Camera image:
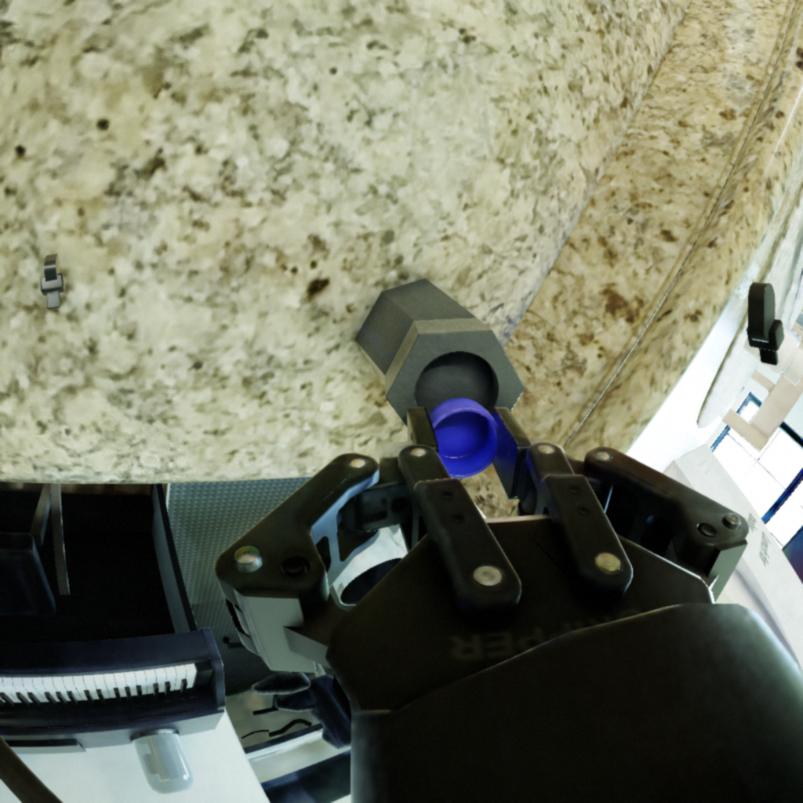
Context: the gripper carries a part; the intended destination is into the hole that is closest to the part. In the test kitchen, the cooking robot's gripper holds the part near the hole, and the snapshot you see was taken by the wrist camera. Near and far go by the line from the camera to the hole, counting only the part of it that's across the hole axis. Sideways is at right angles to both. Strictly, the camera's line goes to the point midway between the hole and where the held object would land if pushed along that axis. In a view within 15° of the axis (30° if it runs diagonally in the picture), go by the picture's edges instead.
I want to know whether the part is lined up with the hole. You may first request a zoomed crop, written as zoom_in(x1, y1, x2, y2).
zoom_in(330, 270, 580, 520)
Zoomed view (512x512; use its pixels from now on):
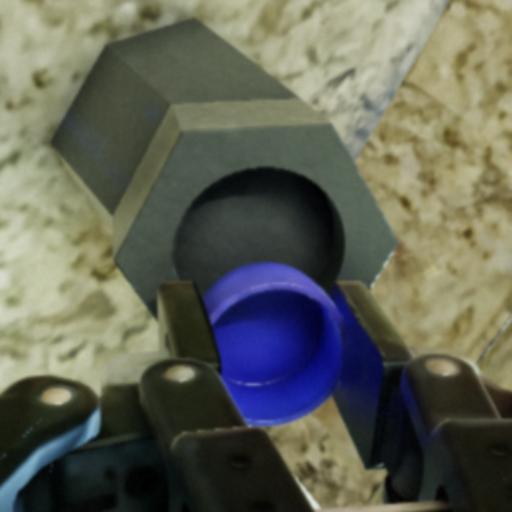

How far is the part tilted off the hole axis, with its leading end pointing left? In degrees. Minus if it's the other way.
+2

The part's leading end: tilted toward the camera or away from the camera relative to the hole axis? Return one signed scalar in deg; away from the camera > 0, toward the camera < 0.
+3

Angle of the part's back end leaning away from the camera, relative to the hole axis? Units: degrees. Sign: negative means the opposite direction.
-3

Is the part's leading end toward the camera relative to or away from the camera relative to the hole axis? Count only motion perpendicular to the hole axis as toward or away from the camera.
Away

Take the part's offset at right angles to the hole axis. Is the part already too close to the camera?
No

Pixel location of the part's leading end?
(259, 325)

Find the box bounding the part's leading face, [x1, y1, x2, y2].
[190, 260, 325, 386]

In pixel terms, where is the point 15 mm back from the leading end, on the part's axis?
(272, 355)

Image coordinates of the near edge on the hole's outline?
(226, 173)

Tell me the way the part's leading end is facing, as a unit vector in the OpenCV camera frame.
[-0.05, -0.31, 0.95]

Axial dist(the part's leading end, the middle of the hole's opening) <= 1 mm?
No

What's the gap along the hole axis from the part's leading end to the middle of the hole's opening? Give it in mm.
4.3 mm

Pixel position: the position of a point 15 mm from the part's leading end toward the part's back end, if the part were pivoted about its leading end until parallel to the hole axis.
(271, 359)

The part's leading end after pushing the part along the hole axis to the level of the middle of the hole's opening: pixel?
(255, 317)
